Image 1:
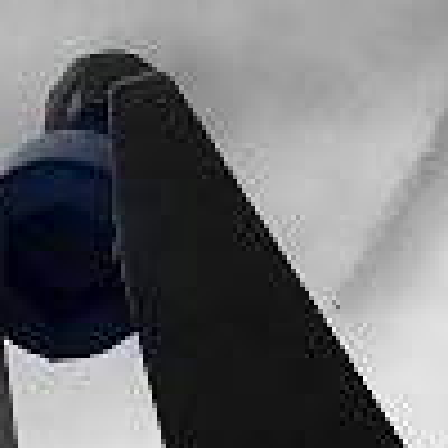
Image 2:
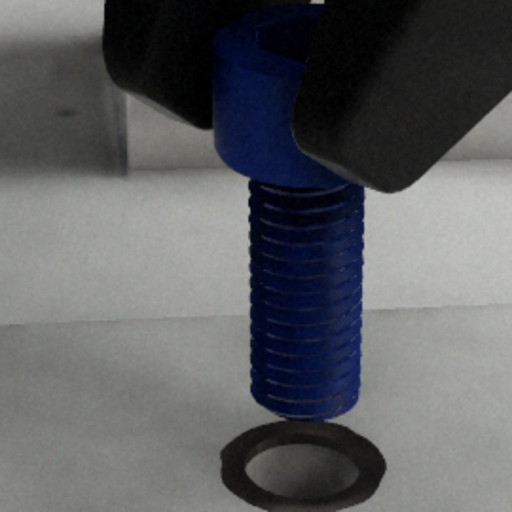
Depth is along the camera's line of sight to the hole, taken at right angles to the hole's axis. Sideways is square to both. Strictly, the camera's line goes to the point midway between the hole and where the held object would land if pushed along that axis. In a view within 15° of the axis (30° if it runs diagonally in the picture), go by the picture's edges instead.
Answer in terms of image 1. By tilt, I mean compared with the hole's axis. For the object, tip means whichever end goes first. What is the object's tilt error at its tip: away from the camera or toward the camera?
The tip is off by 2° away from the camera.
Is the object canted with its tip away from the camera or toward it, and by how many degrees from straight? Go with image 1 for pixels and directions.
Tip away from the camera, 2°
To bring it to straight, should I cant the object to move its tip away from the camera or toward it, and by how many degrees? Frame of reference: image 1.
Tip toward the camera, 2°
